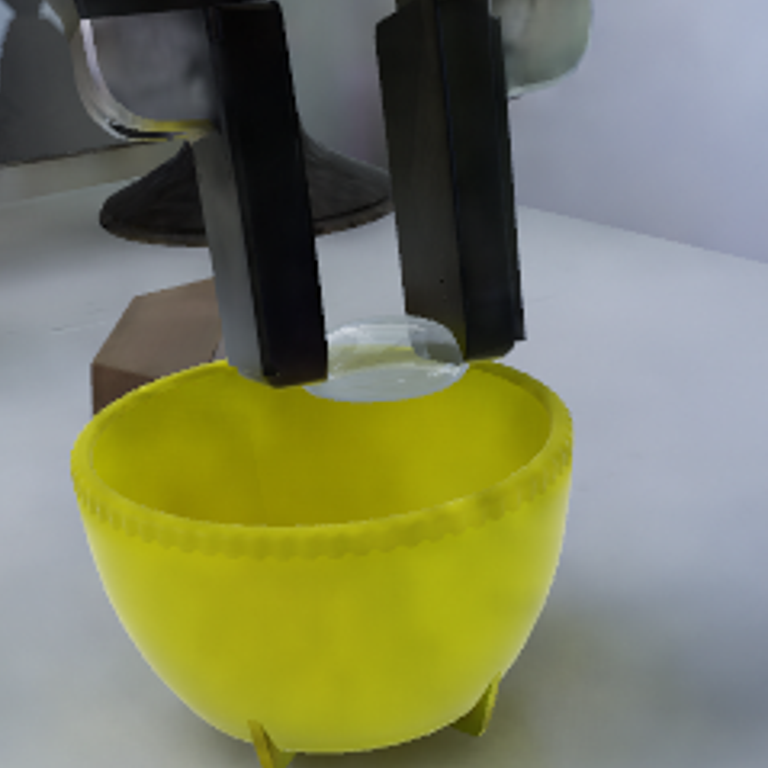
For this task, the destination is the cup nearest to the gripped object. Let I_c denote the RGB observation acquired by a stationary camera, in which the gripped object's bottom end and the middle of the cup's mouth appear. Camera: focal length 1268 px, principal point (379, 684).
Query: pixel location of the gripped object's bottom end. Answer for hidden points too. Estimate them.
(384, 385)
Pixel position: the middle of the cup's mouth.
(321, 423)
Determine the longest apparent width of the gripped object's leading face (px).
168 px
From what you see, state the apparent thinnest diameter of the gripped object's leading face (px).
41 px
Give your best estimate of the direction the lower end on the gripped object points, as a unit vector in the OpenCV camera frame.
[0.08, 0.89, 0.45]
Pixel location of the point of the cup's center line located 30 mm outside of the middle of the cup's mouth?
(297, 147)
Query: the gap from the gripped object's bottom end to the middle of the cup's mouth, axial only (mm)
3.6 mm
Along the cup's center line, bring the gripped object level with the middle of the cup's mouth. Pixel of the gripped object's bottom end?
(386, 414)
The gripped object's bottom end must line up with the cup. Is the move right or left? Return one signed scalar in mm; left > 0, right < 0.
7.7
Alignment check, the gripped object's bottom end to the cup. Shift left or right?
left
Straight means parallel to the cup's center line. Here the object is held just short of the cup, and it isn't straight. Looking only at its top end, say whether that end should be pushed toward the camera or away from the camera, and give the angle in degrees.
Toward the camera, 6°
